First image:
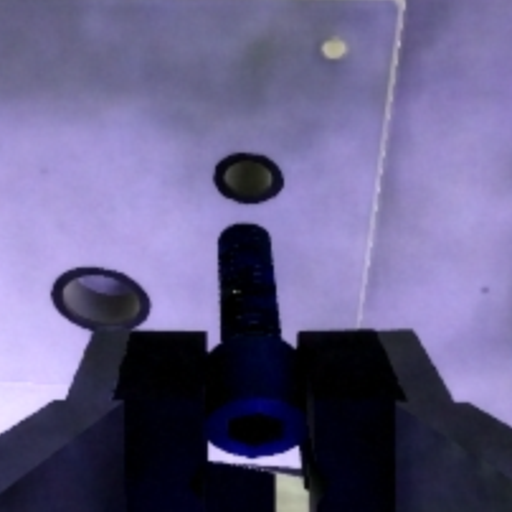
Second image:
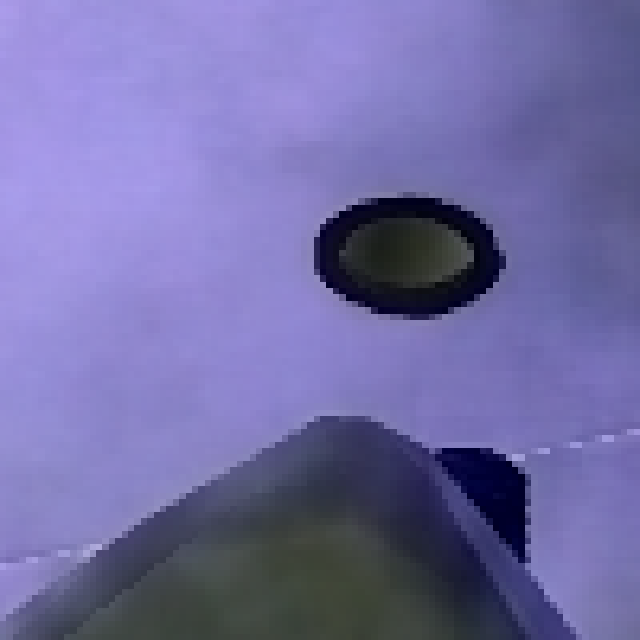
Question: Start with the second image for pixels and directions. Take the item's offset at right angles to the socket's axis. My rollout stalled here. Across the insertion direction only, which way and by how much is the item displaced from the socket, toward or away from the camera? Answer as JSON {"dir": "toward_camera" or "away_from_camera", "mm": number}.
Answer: {"dir": "toward_camera", "mm": 2.3}

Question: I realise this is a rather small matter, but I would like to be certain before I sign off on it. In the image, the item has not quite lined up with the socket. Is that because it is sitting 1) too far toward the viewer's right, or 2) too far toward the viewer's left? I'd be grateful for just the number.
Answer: 1

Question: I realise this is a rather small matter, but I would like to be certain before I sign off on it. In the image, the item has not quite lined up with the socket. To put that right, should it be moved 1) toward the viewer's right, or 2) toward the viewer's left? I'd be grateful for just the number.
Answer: 2
